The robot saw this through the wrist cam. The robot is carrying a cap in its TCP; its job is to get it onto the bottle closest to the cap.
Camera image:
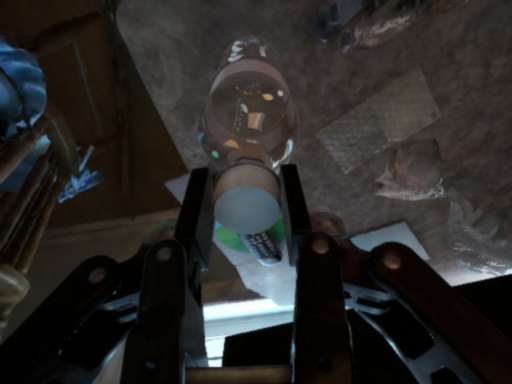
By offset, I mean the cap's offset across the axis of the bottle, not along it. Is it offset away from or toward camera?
Toward

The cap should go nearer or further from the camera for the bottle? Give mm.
Further, 3.2 mm.

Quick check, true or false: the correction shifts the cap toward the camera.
False
